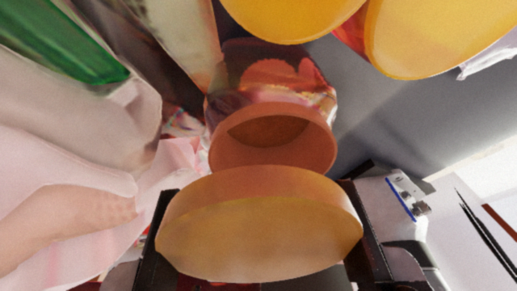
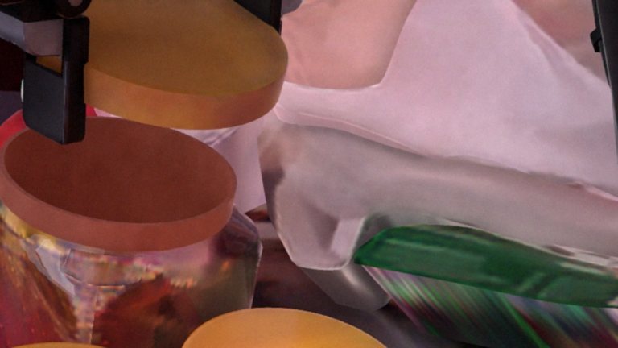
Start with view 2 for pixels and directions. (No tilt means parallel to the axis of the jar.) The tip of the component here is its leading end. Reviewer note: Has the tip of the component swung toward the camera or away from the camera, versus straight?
The tip has swung 6° away from the camera.

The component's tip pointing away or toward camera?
away

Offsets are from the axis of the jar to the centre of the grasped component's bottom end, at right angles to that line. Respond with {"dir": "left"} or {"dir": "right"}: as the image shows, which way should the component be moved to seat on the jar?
{"dir": "left"}

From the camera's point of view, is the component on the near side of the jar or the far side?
The far side.

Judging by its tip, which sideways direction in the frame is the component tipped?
Left

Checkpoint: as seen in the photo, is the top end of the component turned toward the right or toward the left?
right
